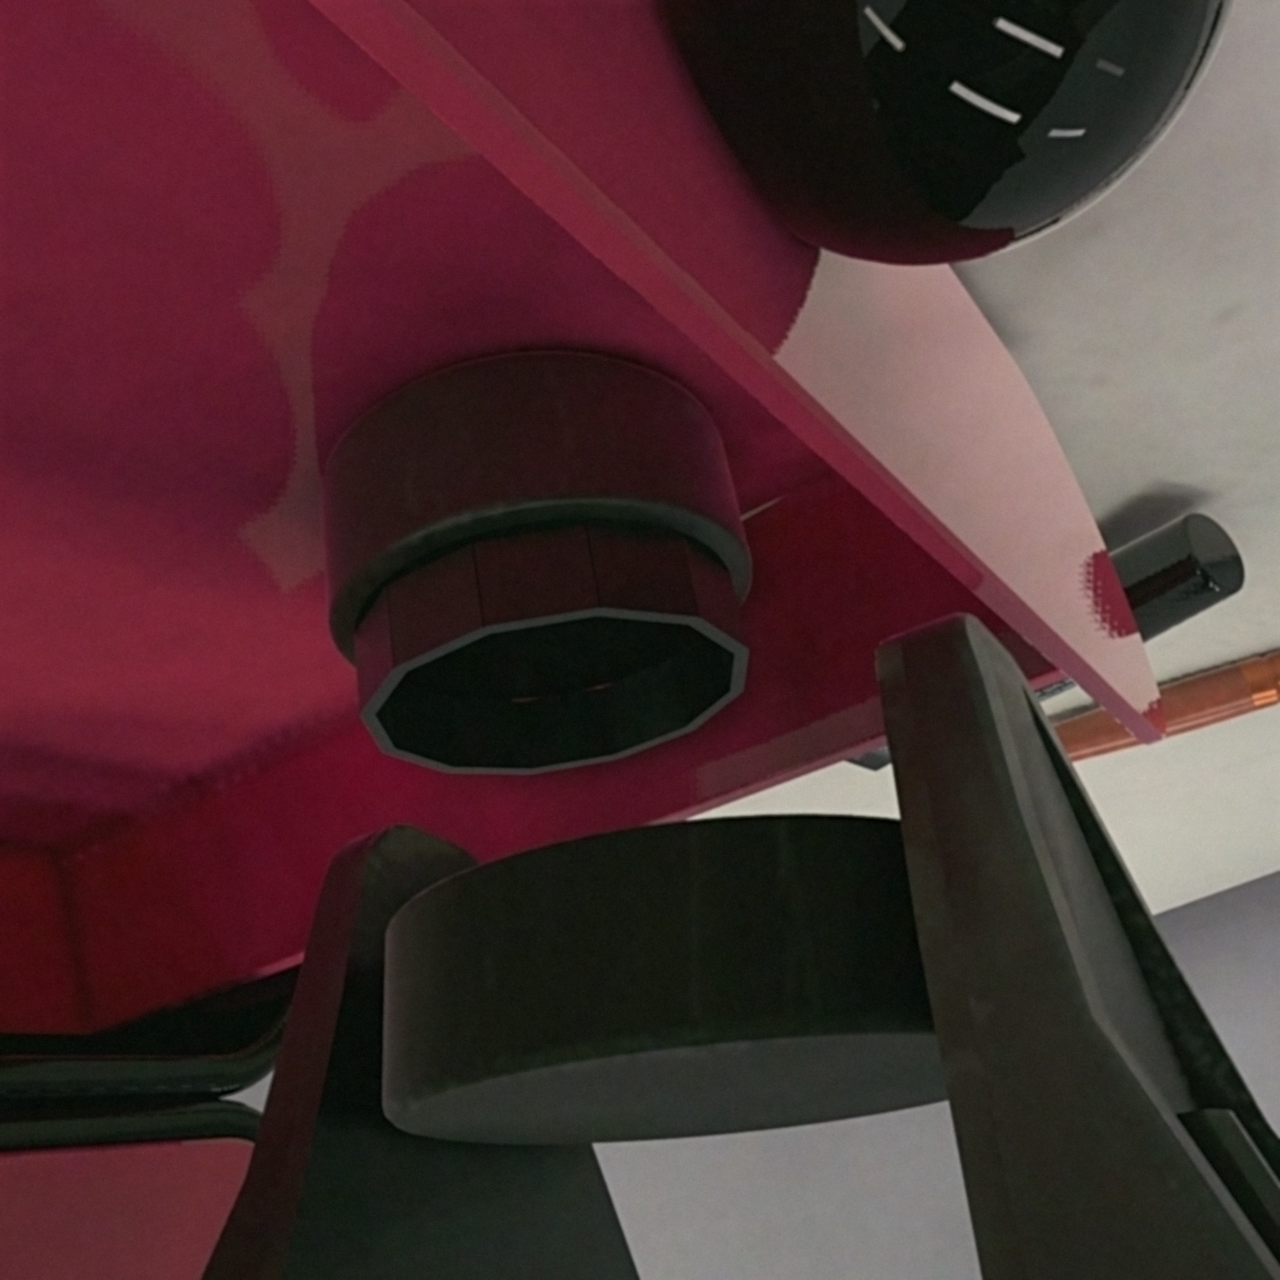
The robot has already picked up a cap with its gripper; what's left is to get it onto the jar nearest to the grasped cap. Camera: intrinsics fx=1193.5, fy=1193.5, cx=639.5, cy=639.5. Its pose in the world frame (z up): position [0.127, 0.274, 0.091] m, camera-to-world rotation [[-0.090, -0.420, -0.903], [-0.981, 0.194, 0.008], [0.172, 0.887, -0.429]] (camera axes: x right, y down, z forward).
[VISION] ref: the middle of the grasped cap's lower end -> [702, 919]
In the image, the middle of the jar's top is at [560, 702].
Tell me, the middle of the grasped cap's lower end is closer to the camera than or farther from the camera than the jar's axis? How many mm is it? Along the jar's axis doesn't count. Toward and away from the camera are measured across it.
Closer, 25 mm

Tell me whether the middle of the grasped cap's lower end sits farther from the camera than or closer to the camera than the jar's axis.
Closer

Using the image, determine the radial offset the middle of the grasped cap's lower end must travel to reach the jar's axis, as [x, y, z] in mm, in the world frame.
[-24.8, 10.4, 0.0]

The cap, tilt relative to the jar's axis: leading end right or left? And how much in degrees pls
Right, 5.1 deg

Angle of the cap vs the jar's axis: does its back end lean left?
Yes

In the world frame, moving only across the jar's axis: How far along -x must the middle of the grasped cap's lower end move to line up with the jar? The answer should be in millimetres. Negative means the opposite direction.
+25

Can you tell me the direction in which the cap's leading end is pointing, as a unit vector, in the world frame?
[-0.06, -0.09, -0.99]

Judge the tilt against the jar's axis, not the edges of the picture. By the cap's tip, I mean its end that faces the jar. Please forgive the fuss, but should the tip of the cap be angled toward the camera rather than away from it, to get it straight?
Yes

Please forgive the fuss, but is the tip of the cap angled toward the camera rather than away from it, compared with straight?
No

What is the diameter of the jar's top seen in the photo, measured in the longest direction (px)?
389 px

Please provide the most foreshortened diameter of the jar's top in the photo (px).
153 px

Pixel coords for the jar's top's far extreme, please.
[577, 767]

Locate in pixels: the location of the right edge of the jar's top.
[751, 668]

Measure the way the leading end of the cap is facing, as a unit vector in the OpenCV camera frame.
[-0.08, -0.87, 0.48]

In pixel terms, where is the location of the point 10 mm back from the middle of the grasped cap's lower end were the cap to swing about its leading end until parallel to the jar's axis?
[728, 1054]

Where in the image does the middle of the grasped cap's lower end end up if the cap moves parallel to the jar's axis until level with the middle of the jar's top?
[634, 574]
